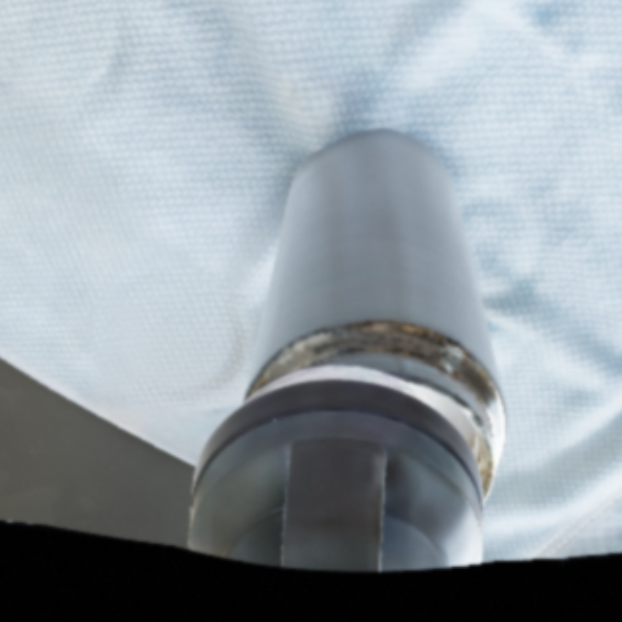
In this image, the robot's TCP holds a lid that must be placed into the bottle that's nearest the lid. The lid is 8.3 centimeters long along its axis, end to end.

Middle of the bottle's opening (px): (373, 475)
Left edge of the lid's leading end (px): (224, 461)
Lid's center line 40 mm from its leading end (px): (334, 555)
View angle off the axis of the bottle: 41°
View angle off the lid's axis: 36°
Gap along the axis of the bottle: 0.47 cm
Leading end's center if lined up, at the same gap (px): (373, 485)
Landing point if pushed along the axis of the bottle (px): (339, 454)
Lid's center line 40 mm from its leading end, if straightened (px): (334, 564)
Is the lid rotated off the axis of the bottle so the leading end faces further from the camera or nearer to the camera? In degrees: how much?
Further, 5°
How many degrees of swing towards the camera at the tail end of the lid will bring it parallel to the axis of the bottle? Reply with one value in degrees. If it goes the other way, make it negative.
-5
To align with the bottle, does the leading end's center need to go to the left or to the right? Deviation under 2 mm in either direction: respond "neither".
Right
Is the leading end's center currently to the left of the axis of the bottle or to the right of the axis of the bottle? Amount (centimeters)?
Left, 1.04 cm
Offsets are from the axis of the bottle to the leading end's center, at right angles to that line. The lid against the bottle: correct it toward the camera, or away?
away
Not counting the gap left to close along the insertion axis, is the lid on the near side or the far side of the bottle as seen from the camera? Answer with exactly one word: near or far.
near
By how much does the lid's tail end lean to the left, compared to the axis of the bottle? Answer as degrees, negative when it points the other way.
0
